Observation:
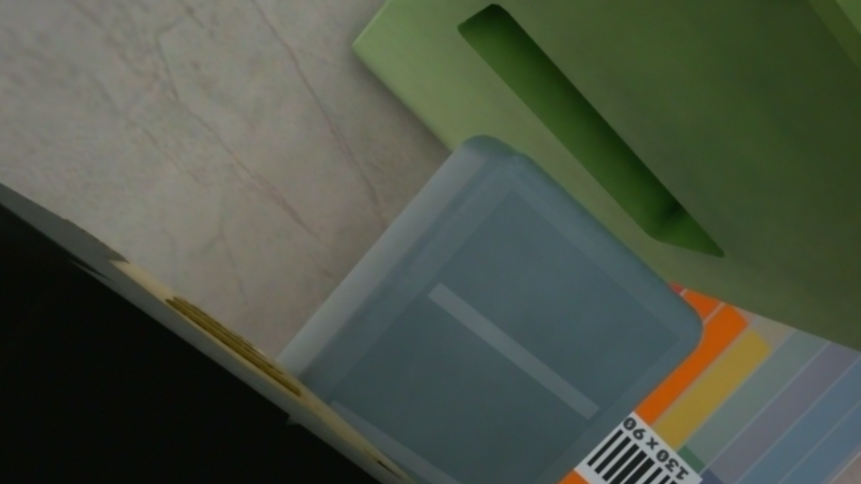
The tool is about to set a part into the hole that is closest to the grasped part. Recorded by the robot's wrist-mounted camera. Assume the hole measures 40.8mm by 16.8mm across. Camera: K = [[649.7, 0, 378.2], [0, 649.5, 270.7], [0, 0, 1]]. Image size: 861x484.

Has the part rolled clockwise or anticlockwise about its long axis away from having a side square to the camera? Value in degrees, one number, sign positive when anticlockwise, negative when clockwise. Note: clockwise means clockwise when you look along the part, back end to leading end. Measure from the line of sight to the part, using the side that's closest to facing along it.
-30
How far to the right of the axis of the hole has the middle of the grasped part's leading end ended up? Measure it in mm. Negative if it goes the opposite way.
8.2
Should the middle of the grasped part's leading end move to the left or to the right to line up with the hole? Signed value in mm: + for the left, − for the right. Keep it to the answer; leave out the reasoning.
8.2
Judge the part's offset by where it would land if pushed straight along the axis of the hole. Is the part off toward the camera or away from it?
away
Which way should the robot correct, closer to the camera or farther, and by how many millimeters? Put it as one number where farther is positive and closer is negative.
-2.9 mm
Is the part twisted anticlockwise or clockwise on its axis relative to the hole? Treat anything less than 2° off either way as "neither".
Clockwise
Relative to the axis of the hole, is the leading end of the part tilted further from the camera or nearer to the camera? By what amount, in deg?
9° nearer
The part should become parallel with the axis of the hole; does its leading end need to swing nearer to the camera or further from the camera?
Further
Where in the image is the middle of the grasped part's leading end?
[598, 225]
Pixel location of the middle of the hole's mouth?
[587, 139]
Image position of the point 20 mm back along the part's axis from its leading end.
[490, 340]
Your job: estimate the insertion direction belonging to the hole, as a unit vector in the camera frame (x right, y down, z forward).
[0.68, -0.73, -0.04]
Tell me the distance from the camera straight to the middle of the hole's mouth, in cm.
8.5 cm
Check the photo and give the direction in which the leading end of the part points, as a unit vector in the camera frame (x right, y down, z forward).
[0.64, -0.74, -0.19]
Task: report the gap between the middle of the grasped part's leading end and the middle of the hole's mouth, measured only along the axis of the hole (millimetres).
6.3
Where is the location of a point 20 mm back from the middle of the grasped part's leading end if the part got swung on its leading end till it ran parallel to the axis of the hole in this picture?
[489, 341]
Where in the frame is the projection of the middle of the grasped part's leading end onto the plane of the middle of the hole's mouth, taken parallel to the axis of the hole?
[633, 187]
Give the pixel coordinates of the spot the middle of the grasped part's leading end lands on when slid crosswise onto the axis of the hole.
[551, 177]
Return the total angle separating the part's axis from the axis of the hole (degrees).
9
